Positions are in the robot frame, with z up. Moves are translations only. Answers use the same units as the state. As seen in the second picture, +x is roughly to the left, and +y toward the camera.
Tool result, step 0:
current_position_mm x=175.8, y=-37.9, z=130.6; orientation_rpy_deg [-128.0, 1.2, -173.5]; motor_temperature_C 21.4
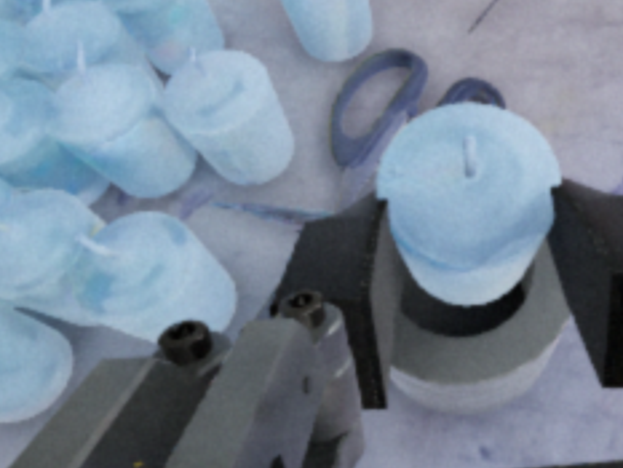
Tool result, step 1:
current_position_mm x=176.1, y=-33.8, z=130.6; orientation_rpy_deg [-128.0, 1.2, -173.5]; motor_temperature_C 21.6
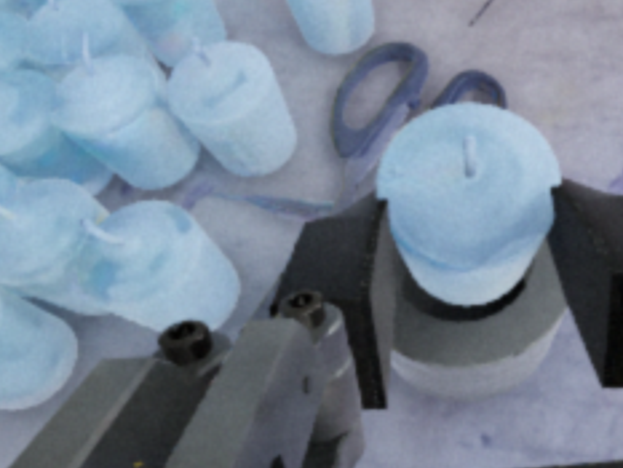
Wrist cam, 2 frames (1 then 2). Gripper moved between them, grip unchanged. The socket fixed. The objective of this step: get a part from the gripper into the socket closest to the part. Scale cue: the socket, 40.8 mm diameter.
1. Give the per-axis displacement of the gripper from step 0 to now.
x=0.3, y=4.1, z=0.0
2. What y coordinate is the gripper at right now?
-33.8
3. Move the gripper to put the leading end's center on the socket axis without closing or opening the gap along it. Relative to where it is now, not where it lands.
x=1.9, y=-0.6, z=0.0
